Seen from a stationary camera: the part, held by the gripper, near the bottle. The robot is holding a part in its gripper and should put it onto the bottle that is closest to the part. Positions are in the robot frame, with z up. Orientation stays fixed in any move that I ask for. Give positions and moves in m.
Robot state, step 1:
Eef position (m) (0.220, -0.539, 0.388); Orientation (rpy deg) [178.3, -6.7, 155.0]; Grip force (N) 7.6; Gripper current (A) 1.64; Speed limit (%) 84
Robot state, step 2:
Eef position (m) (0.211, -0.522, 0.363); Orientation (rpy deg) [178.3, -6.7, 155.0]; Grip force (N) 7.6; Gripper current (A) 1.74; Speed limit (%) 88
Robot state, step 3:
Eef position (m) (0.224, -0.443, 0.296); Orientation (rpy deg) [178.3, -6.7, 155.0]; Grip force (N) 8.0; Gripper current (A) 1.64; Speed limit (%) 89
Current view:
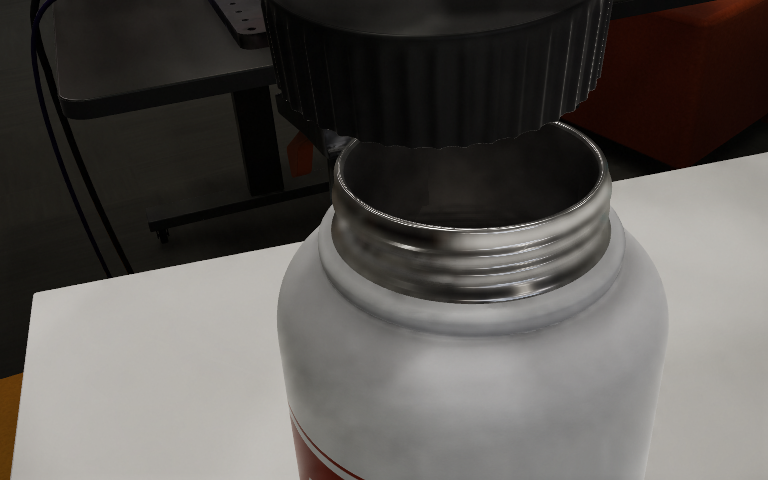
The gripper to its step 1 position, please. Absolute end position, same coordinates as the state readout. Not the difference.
(0.220, -0.539, 0.388)

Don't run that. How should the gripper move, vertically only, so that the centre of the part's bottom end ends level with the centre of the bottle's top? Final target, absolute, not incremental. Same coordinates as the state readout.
(0.224, -0.443, 0.278)
